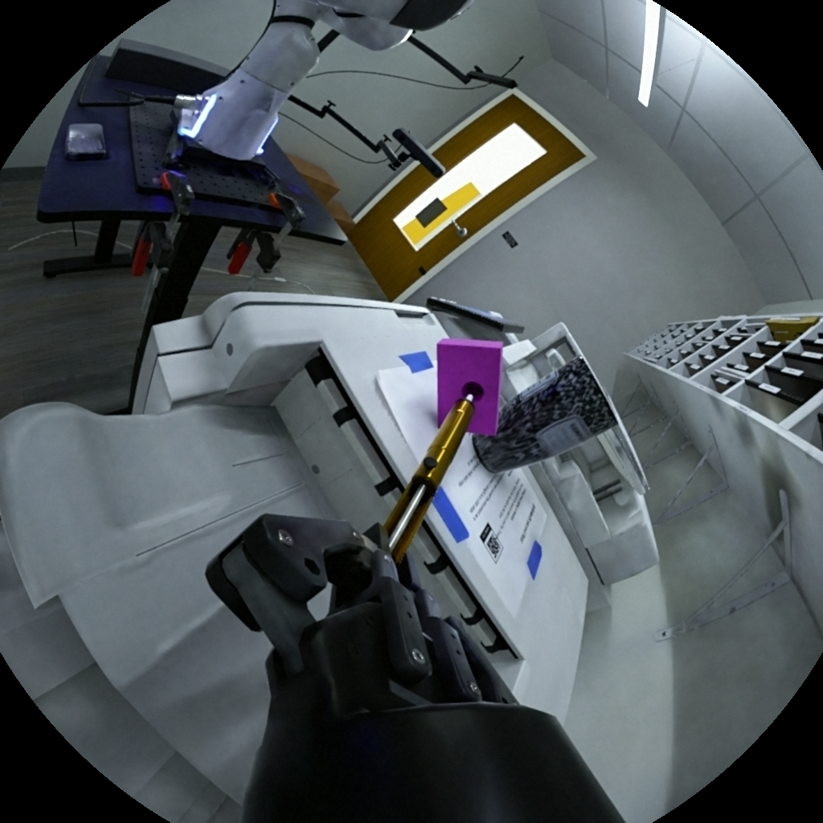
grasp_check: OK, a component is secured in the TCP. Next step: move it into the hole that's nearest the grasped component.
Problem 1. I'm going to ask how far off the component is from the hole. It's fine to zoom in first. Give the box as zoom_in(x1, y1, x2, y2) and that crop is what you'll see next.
zoom_in(410, 360, 510, 460)
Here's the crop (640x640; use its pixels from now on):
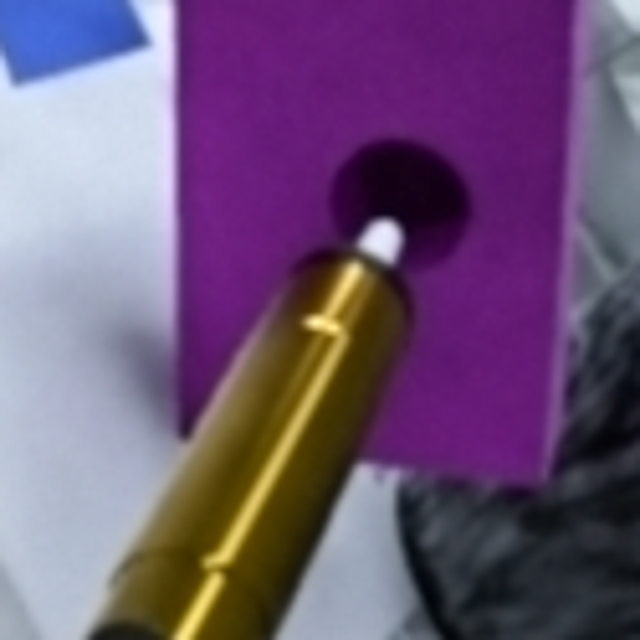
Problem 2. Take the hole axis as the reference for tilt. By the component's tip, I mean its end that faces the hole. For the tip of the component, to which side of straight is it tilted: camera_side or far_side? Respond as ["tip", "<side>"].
["tip", "camera_side"]
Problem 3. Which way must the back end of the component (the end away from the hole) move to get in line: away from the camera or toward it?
Toward it
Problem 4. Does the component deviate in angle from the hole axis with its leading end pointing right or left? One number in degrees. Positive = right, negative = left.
0
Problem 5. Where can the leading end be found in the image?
[384, 236]
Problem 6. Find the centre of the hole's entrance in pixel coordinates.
[399, 207]
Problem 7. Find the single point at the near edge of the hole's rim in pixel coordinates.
[428, 147]
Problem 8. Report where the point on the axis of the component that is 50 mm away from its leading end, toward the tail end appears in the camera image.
[290, 422]
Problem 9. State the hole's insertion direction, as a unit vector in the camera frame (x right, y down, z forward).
[0.34, -0.41, 0.84]
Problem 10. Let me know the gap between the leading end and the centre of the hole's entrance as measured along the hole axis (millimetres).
11 mm
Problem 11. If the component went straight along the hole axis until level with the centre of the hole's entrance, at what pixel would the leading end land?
[398, 207]
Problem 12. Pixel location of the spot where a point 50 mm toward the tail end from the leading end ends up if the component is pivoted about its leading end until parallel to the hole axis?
[308, 390]
